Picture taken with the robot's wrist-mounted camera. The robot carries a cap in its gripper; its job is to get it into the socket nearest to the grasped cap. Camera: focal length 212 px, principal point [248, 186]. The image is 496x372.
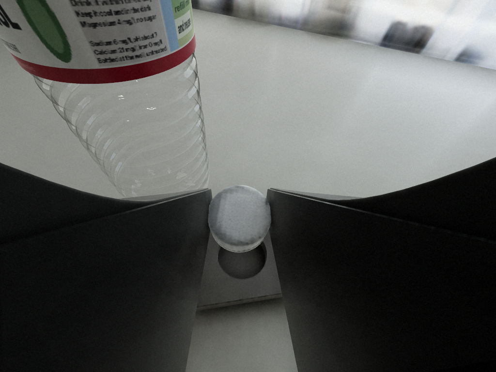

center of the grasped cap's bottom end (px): [239, 222]
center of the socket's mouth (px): [242, 252]
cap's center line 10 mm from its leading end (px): [239, 216]
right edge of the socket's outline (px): [266, 254]
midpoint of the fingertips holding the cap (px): [237, 195]
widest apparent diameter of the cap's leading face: 58 px
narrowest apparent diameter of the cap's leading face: 56 px
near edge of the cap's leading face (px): [236, 252]
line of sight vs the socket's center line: 19°
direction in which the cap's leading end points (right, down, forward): [-0.05, 0.44, 0.90]
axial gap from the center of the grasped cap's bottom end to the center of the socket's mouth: 31.7 mm
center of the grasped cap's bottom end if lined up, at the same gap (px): [244, 229]
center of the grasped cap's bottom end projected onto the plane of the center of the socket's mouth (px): [238, 246]
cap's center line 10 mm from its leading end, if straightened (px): [240, 212]
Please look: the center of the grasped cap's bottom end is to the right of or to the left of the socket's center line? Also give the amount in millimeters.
2.8 mm left
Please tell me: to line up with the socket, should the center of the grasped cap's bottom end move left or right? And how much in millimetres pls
2.8 mm right
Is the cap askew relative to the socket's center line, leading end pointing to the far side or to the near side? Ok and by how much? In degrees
11° to the far side
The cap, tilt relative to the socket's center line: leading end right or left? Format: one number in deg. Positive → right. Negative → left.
0
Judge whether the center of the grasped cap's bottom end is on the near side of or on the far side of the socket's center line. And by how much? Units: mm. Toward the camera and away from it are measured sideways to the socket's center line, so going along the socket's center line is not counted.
3.6 mm to the far side
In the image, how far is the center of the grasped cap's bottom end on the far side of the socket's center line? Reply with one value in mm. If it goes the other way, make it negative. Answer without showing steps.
3.6
